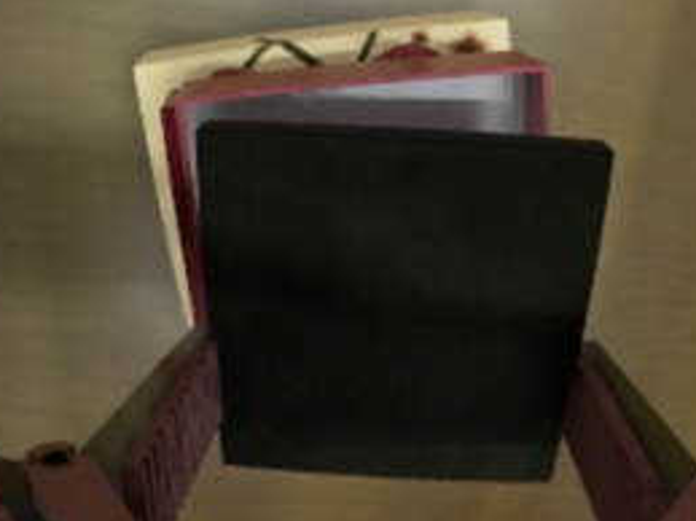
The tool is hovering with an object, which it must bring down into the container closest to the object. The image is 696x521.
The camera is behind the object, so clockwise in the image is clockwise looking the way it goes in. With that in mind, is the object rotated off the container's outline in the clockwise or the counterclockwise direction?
It's rotated off in the clockwise direction.
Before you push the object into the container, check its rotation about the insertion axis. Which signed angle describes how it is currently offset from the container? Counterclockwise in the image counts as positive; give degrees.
-6°
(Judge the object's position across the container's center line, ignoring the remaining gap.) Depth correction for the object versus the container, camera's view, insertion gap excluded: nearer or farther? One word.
nearer
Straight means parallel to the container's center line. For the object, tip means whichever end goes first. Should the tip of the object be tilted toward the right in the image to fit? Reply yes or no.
no
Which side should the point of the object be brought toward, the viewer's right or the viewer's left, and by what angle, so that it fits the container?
The viewer's left, 12°
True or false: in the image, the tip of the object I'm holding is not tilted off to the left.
True
